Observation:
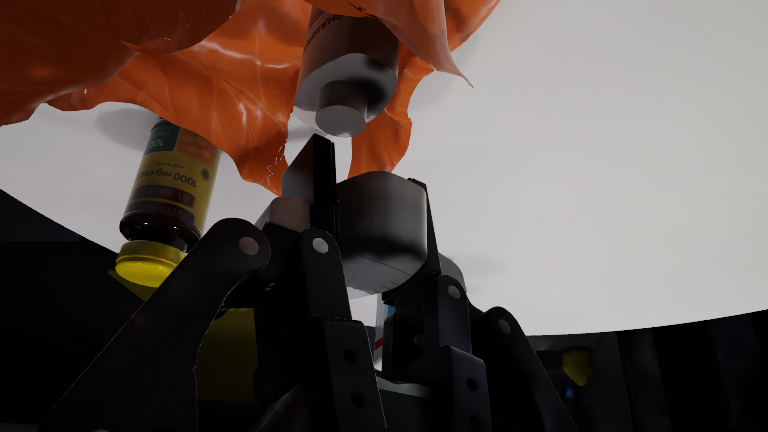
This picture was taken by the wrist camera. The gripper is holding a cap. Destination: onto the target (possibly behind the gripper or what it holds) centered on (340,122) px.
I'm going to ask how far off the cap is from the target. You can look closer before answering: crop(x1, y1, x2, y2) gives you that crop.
crop(190, 0, 540, 350)
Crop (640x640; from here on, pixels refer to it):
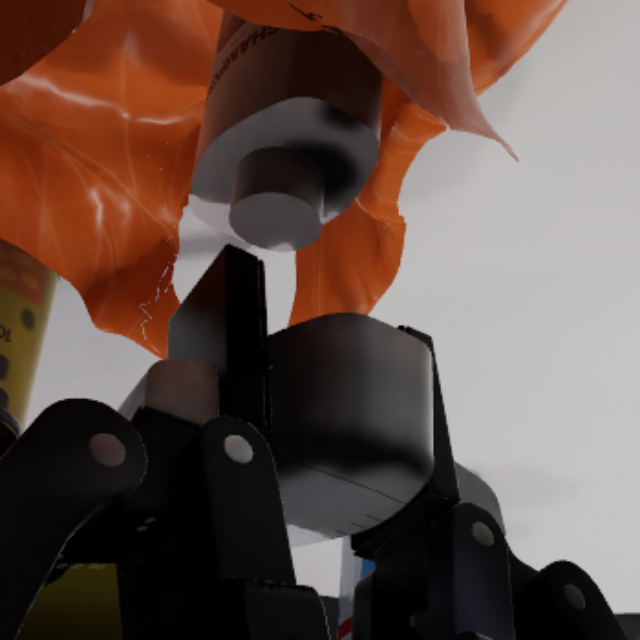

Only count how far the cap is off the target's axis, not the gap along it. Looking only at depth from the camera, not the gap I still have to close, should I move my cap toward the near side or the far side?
Toward the far side.

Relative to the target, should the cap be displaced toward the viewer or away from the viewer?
Away from the viewer

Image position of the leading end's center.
[312, 386]

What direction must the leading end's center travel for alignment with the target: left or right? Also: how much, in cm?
0.93 cm left

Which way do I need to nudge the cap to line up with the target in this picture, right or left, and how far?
Left, 9.3 mm

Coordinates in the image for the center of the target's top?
[275, 223]

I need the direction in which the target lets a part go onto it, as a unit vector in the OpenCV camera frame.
[0.05, -0.87, 0.49]

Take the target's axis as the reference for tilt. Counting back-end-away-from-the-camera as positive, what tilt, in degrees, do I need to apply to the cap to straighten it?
2 degrees

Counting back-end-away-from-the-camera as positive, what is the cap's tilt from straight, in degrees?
-2 degrees

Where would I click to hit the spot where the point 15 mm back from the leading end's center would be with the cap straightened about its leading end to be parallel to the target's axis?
[305, 467]

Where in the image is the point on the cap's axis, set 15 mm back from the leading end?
[307, 465]

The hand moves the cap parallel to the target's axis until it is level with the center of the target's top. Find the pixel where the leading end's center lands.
[326, 205]

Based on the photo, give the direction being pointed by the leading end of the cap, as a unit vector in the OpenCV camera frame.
[0.03, -0.86, 0.52]

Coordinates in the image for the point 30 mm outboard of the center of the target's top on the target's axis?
[261, 355]
